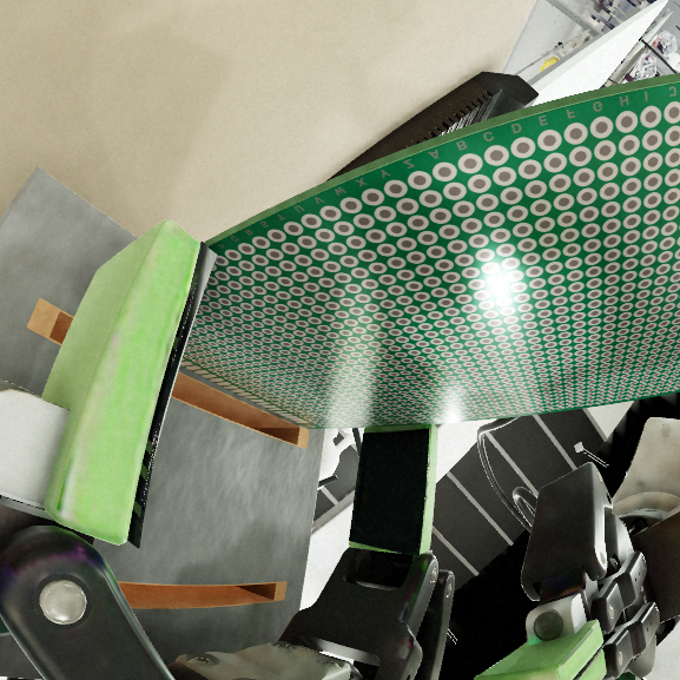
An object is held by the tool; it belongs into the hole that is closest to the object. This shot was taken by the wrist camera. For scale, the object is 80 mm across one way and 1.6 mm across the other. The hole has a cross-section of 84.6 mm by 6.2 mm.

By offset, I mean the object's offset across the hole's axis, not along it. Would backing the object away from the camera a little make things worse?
Yes
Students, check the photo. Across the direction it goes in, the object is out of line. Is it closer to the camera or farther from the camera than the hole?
Farther
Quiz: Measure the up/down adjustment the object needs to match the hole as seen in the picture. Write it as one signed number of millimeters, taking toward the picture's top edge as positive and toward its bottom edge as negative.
-2.9 mm
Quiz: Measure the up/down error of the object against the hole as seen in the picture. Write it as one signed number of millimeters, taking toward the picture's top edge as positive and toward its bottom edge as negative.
+2.9 mm
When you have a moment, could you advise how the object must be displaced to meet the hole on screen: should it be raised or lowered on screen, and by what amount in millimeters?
Lowered, 2.9 mm
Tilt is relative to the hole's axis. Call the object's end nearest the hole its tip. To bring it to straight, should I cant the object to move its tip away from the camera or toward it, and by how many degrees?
Tip toward the camera, 2°
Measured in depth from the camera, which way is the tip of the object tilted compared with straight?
Away from the camera
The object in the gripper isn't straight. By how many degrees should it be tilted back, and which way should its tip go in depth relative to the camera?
2°, tip toward the camera
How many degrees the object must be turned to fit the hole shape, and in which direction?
2° counterclockwise
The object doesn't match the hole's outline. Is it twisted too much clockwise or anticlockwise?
clockwise
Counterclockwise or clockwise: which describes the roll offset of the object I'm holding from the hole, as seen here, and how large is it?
Clockwise, 2°.
